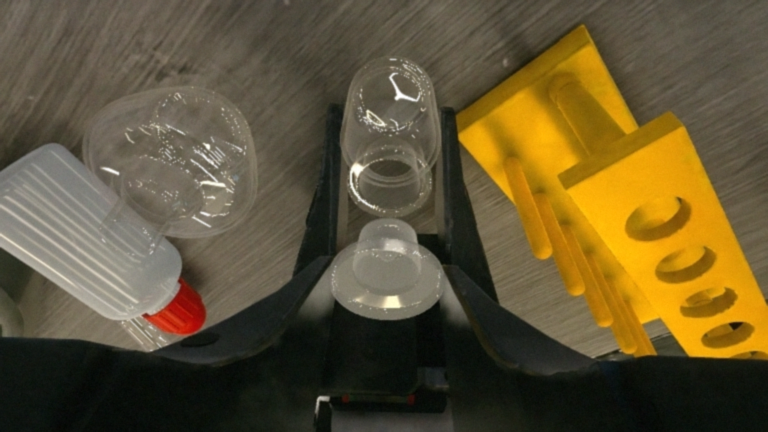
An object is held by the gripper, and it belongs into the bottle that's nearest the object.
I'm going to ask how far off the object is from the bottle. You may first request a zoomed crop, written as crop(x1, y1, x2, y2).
crop(280, 160, 490, 370)
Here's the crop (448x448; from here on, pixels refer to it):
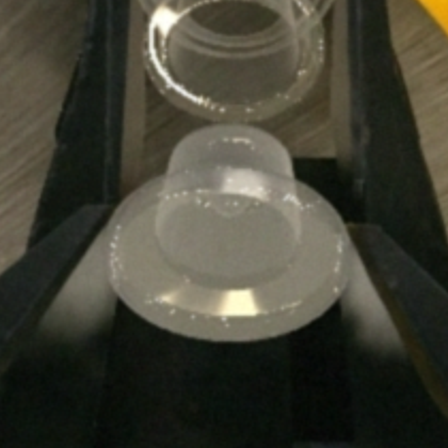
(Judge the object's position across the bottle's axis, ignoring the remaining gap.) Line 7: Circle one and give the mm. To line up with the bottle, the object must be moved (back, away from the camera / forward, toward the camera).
Forward, toward the camera, 11 mm
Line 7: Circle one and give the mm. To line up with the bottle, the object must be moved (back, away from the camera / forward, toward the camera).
Forward, toward the camera, 11 mm
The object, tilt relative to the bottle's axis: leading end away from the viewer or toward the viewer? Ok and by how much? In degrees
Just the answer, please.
away, 0.7°
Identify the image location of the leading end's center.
[230, 169]
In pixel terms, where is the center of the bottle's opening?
[233, 56]
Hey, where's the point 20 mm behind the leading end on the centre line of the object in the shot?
[226, 257]
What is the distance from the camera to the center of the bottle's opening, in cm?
16.0 cm
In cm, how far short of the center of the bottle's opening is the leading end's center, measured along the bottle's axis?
1.8 cm
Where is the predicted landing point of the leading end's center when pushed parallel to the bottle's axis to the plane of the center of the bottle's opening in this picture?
[232, 104]
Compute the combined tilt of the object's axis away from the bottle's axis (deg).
1.1°
